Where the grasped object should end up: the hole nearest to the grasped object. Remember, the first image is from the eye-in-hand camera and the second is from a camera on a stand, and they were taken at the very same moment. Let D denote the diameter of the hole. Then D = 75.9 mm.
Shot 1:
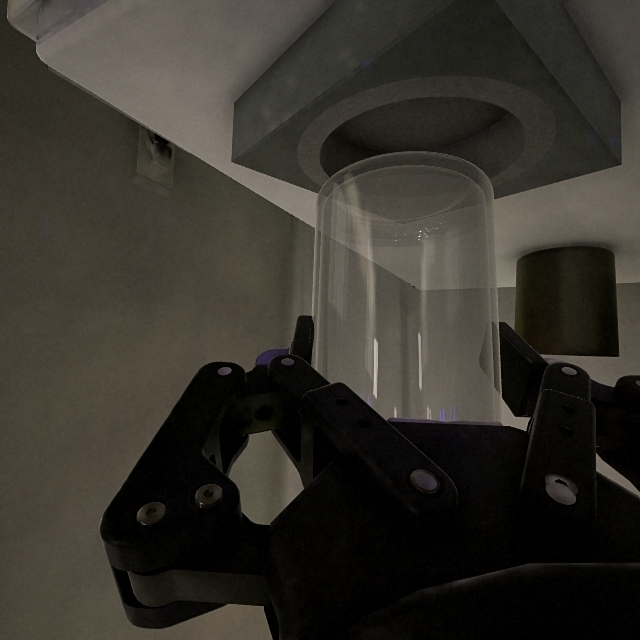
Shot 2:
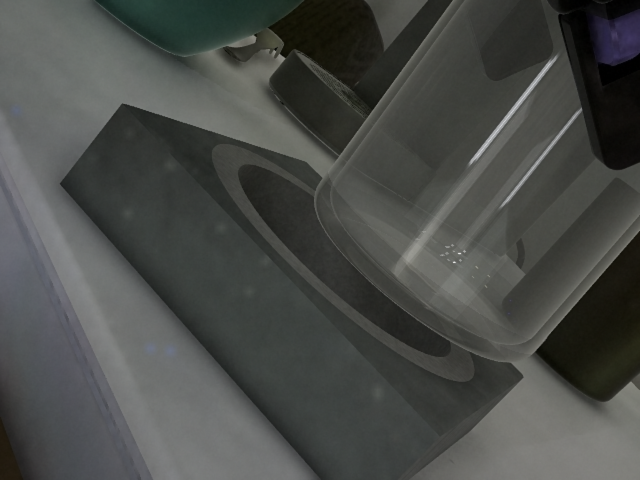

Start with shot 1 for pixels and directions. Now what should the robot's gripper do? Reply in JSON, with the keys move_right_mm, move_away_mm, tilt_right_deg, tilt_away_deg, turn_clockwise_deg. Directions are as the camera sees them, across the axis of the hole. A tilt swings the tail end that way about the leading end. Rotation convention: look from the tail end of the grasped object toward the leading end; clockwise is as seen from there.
{"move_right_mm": 6.1, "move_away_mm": -18.3, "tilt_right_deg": -1, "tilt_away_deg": 5, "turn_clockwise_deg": 0}

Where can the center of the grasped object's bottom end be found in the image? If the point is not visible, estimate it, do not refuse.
(400, 193)

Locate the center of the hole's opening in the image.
(416, 159)

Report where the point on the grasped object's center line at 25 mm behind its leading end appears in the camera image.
(400, 248)

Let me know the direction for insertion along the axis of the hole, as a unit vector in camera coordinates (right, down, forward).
[0.03, -1.00, 0.06]

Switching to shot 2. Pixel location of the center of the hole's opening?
(347, 256)

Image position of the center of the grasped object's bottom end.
(413, 281)

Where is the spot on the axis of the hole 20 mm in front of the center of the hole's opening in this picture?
(395, 202)

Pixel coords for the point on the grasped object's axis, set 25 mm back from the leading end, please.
(468, 211)

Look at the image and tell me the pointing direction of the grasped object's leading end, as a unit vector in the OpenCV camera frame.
[-0.58, 0.77, 0.25]

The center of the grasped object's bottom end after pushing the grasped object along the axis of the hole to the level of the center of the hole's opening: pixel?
(398, 296)

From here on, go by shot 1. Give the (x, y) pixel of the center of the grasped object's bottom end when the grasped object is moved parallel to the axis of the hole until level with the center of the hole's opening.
(400, 180)

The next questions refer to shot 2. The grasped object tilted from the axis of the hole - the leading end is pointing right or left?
right

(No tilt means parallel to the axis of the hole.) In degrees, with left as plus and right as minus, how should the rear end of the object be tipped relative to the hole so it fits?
-4°
